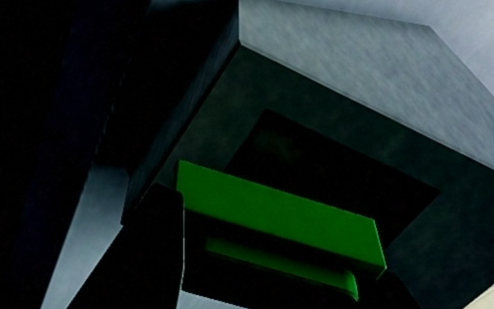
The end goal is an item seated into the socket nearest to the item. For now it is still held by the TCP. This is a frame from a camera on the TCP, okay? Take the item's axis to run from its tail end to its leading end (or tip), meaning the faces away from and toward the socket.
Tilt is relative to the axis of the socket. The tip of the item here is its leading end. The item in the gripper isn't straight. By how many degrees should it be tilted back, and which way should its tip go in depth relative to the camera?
1.6°, tip away from the camera
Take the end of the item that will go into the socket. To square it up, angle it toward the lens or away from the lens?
Away from the lens
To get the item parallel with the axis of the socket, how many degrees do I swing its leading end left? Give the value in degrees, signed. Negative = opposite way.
+0.9
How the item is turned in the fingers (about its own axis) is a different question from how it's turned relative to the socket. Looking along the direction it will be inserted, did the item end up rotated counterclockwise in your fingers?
Yes
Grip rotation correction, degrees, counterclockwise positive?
-5.7°
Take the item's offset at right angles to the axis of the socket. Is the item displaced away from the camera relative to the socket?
No
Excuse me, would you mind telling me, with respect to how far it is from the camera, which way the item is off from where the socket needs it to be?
Too near the camera
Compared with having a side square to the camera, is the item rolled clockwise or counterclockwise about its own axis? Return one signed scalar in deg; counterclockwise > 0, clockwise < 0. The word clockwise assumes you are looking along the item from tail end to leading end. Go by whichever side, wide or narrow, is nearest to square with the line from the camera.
-24.3
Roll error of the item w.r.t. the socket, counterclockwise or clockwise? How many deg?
7.6° counterclockwise
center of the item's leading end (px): (261, 219)
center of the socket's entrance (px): (326, 188)
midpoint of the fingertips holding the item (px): (246, 248)
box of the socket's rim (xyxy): [210, 107, 444, 256]
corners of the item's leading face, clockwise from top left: (177, 157), (378, 219), (334, 273), (148, 219)
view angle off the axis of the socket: 42.7°
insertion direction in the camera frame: [0.03, -0.60, 0.80]
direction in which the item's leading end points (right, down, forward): [0.05, -0.63, 0.78]
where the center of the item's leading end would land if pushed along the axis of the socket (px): (259, 157)
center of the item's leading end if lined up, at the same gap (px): (337, 251)
